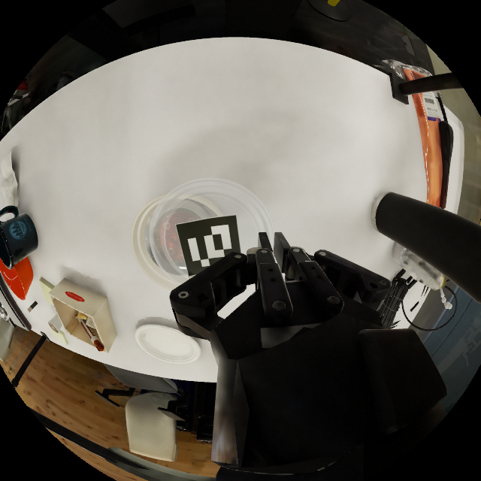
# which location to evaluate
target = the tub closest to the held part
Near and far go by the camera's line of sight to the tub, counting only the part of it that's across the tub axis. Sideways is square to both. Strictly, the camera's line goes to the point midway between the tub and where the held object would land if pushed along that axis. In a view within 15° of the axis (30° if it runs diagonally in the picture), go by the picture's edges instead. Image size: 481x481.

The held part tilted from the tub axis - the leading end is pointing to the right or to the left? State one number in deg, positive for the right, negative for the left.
0
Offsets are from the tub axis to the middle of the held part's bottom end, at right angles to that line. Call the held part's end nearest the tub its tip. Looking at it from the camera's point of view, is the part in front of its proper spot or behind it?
front
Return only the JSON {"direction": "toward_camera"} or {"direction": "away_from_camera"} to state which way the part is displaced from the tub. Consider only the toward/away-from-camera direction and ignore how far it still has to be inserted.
{"direction": "toward_camera"}
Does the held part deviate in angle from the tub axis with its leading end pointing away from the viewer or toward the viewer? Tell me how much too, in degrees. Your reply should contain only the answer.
away, 1°
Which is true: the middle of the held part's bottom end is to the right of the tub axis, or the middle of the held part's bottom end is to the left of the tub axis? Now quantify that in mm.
right, 25 mm
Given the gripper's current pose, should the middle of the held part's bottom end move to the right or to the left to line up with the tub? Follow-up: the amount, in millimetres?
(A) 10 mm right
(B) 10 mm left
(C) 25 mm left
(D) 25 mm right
C
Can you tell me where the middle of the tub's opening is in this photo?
[179, 249]
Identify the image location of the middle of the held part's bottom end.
[211, 241]
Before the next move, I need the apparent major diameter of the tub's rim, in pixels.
104 px
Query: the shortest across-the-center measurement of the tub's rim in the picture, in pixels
91 px
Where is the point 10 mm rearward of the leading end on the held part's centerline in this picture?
[210, 246]
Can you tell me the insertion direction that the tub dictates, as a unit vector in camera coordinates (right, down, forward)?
[-0.04, -0.39, 0.92]
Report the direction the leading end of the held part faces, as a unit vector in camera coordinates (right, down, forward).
[-0.04, -0.38, 0.92]
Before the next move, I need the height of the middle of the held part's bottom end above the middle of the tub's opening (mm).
4 mm
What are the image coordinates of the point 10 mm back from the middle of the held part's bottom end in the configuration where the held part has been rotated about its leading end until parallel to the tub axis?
[210, 246]
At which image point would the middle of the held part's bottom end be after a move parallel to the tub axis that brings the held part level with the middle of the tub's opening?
[211, 240]
